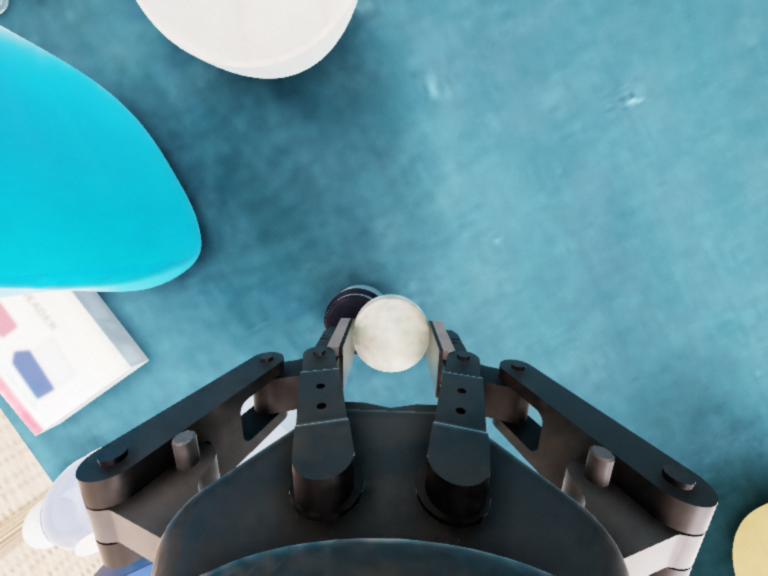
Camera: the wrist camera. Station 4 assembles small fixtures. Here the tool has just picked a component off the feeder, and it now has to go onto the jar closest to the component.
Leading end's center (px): (390, 329)
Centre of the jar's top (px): (354, 325)
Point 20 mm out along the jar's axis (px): (349, 335)
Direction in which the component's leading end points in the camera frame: [0.03, -0.19, 0.98]
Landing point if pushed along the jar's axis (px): (391, 327)
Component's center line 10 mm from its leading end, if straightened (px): (390, 334)
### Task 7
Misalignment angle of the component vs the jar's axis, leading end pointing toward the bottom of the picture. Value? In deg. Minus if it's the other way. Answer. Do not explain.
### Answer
-4
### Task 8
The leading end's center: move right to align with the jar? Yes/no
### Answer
No
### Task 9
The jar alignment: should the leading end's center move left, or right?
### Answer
Left
